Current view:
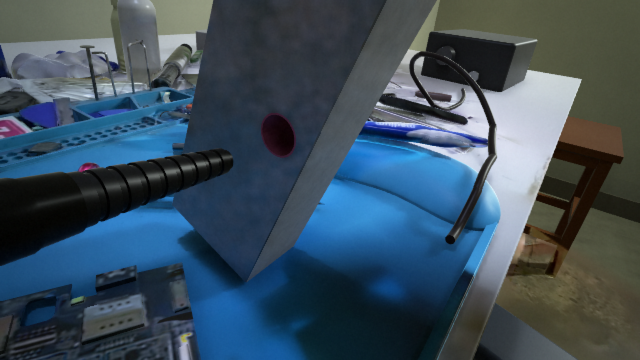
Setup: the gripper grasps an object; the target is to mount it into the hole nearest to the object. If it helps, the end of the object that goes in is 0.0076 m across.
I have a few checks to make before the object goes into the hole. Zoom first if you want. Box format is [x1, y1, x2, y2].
[130, 50, 330, 250]
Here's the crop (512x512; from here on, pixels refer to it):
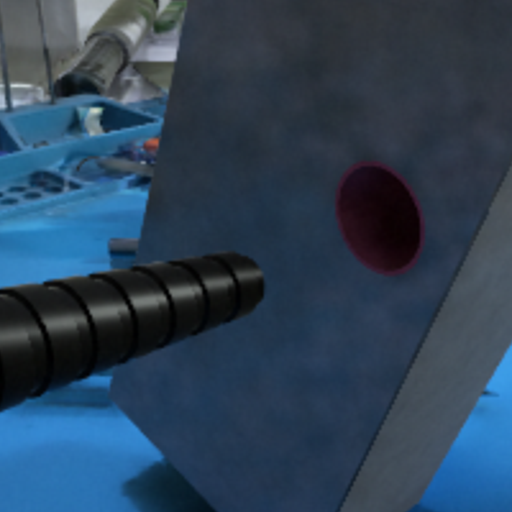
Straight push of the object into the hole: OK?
No. Swing the object's rear end 5 degrees toward the bottom of the picture and 7 degrees further from the camera, pivoting on its leading end. Then slide it straight in.
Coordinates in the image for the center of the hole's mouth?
(378, 219)
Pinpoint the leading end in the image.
(246, 281)
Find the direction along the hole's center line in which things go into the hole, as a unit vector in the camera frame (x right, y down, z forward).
[0.57, -0.35, 0.74]
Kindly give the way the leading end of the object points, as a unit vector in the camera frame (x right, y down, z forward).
[0.50, -0.24, 0.83]
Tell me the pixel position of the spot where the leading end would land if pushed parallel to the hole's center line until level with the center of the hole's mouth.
(374, 230)
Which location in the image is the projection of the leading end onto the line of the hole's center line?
(249, 269)
